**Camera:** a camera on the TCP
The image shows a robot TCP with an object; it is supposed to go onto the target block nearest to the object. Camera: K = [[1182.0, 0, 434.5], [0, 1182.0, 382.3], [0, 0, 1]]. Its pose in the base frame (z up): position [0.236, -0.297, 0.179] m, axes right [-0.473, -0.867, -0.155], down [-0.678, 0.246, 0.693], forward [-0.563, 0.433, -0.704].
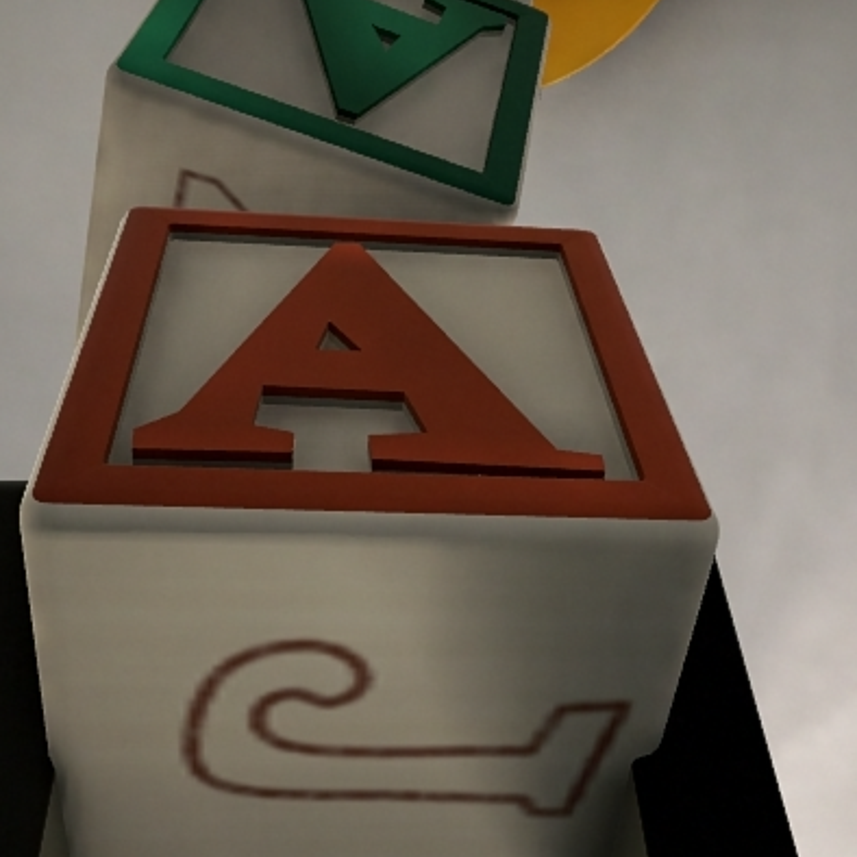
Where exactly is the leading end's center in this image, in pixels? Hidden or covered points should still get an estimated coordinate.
(354,409)
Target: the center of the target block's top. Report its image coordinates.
(272,297)
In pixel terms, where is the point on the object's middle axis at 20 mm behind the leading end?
(358,611)
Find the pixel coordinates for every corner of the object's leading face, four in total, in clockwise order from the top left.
(122,198), (602,224), (537,576), (143,568)
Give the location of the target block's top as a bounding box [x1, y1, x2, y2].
[66, 64, 523, 474]
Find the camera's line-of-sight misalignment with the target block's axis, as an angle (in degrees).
43.6
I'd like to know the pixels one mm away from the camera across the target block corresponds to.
9.4
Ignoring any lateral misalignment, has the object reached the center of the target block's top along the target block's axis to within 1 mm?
No
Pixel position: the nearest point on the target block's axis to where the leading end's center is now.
(232,398)
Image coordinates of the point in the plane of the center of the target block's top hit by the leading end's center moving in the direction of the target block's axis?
(383,306)
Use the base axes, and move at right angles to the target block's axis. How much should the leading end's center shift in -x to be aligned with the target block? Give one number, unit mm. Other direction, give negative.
-4.1
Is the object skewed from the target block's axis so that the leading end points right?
No
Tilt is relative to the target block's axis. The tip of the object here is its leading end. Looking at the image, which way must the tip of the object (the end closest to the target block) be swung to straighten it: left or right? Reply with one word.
right
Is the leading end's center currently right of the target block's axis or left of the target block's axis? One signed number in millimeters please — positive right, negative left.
+8.4
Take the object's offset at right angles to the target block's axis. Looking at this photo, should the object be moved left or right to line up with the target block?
It should be moved left.
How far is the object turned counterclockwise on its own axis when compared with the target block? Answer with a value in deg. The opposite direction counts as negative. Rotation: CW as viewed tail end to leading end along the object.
+12.4
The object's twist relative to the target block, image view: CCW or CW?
CCW
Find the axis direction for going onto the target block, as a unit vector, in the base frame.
[0.00, 0.00, -1.00]
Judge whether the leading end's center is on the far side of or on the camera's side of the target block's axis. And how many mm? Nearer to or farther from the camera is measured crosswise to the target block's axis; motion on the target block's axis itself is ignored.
2.9 mm to the camera's side
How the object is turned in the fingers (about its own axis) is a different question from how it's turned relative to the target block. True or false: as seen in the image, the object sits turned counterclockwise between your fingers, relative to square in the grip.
False
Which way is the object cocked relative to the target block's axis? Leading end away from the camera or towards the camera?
Away
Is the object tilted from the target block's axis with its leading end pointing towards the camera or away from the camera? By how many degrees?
15.0° away
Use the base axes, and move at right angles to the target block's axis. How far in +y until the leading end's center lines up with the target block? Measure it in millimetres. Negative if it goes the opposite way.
+7.8
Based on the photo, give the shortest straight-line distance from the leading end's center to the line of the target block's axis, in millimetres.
8.8
